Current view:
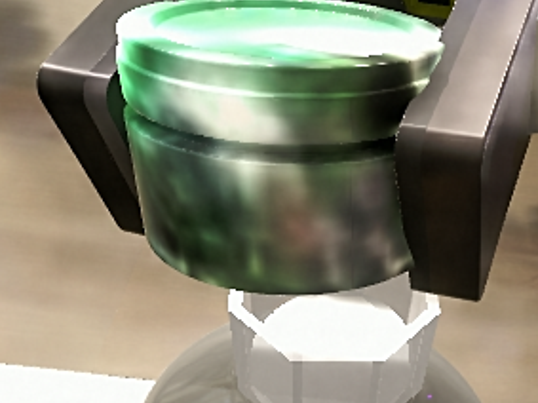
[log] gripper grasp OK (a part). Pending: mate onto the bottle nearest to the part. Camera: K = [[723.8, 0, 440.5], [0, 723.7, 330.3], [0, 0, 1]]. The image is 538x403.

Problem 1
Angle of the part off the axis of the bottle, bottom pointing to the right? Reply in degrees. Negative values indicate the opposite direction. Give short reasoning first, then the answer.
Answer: Bottom at [297, 222]
10 mm back along its center line: [295, 130]
If it were straight, that would be at [297, 147]
The difference has a component of 3.8 px to the left
At about 10.47 px/mm, that's 3.8 / 10.47 = 0.4 mm
Its top leans asin(0.4 / 10) = 2° that way, so its bottom points to the right
Answer: 2

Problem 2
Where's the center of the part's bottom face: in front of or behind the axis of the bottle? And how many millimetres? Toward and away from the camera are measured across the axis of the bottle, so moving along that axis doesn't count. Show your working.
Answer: Bottom at [297, 222], bottle at [336, 278]
Gap along the axis ≈ 8.1 mm
Pushed straight on, it lands at [298, 273]
Its miss has a component of 2.9 px away from the viewer
Scale that way ≈ 6.45 px/mm
Offset = 2.9 / 6.45 = 0.4 mm
Answer: behind, 0.4 mm

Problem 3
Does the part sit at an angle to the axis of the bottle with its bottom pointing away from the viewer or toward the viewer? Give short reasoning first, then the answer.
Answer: If it were straight, the part would be seen about 46° from end-on
It's seen about 64° from end-on
Its top leans 64 - 46 = 18° away from the viewer, so its bottom points toward the viewer
Answer: toward

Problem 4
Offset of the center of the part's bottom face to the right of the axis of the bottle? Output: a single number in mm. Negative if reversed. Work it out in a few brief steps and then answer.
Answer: Bottom at [297, 222], bottle at [336, 278]
Gap along the axis ≈ 8.1 mm
Pushed straight on, it lands at [298, 273]
Its miss has a component of 38.0 px to the left
Scale that way ≈ 8.76 px/mm
Offset = 38.0 / 8.76 = 4.3 mm
Answer: -4.3
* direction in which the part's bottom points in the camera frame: [-0.08, 0.83, 0.55]
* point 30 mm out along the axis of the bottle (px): [349, 40]
